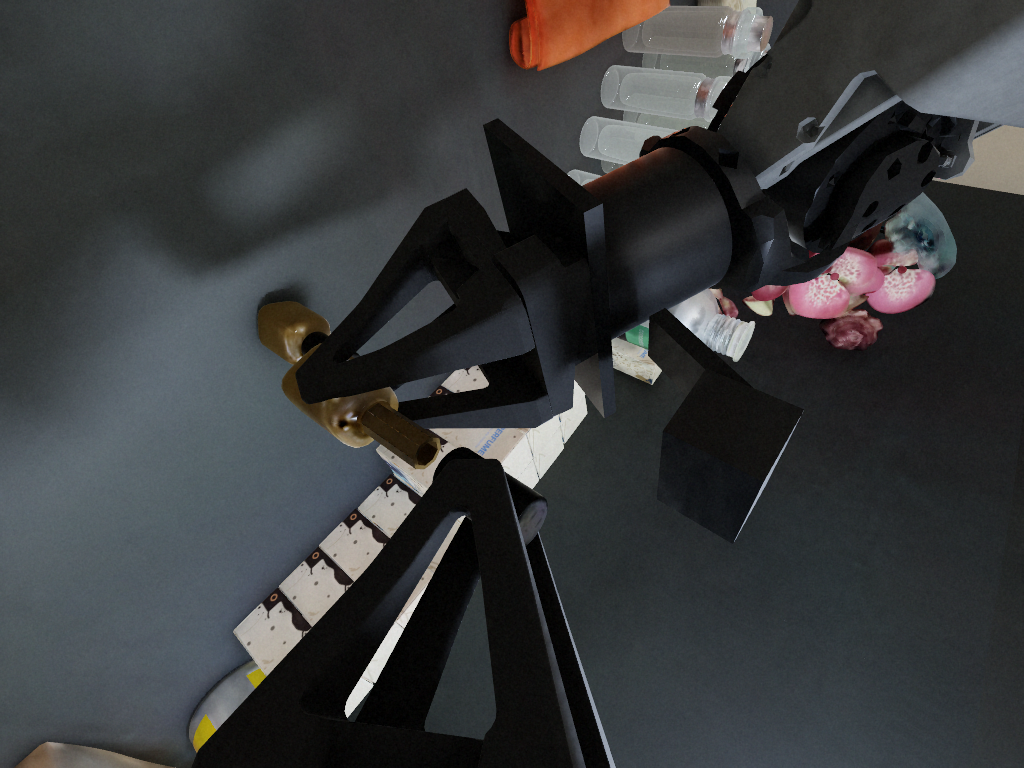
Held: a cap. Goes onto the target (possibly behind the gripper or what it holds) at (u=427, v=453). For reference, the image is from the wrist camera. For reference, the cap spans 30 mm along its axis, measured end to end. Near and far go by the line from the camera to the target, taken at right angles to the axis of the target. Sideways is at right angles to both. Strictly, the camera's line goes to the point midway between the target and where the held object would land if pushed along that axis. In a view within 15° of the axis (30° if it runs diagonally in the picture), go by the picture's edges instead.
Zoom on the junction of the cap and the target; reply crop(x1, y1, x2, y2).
crop(350, 350, 550, 550)
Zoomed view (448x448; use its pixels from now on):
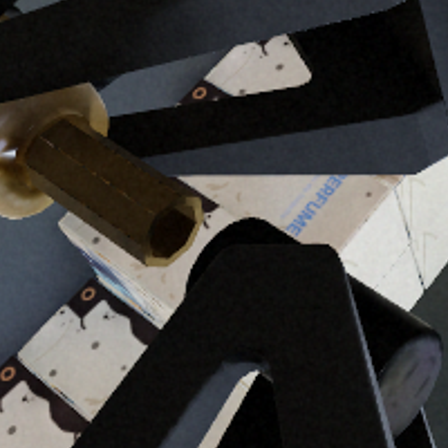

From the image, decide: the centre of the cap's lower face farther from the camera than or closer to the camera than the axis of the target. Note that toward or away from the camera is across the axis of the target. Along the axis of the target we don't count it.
Closer

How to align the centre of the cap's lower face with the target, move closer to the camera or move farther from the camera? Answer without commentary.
Farther

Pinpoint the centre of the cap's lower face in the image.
(227,269)

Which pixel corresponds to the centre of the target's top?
(173,232)

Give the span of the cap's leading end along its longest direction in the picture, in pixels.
125 px

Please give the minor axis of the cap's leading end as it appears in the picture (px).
68 px

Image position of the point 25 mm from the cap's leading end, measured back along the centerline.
(374,371)

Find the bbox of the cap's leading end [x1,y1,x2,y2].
[180, 214, 271, 324]

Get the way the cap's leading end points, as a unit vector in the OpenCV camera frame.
[-0.75, -0.38, 0.54]

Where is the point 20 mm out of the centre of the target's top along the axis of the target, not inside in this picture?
(278,304)

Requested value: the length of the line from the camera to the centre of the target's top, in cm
15.8 cm

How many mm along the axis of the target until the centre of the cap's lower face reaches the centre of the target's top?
14.6 mm

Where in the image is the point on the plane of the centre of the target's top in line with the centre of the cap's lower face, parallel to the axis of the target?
(150,216)

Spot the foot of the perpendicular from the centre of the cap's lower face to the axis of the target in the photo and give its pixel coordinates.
(248,283)

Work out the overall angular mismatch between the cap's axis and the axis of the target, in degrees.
3°

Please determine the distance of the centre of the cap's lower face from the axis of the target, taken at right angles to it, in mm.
6.7 mm
